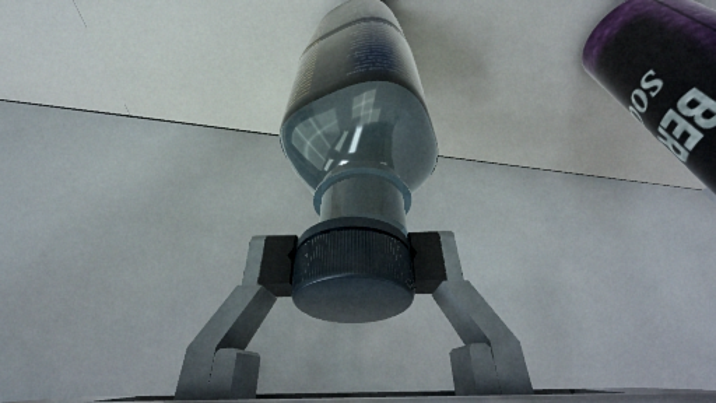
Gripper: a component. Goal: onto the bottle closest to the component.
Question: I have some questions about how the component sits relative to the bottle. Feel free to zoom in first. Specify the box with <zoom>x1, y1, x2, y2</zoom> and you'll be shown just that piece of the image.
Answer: <zoom>280, 170, 450, 340</zoom>
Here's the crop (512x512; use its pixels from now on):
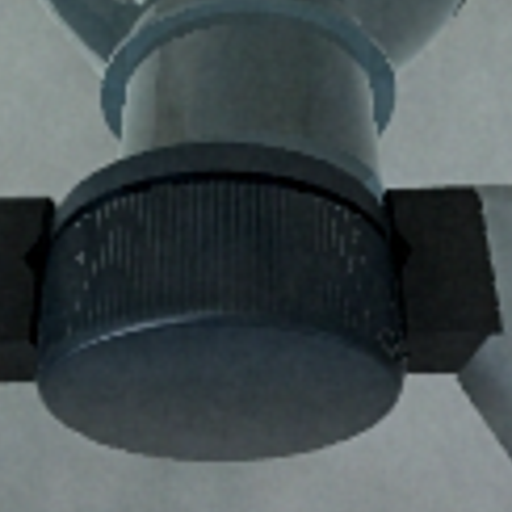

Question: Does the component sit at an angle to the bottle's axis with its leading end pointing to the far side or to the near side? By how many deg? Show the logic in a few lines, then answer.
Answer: If it were straight, the component would be seen about 60° from end-on
It's seen about 59° from end-on
Its tail end leans 60 - 59 = 1° to the near side, so its leading end points to the far side
Answer: 1 deg to the far side

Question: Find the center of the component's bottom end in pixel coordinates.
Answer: (221, 243)

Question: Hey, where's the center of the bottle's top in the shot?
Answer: (250, 213)

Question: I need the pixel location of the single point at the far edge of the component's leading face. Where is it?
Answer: (223, 320)

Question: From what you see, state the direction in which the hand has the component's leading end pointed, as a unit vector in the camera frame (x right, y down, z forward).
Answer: [-0.01, -0.76, 0.65]

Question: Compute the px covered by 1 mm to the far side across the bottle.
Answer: 4.4

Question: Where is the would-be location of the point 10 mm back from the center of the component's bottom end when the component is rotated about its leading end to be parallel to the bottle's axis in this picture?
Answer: (220, 323)

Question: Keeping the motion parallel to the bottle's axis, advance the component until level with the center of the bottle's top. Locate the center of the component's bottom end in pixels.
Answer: (221, 211)
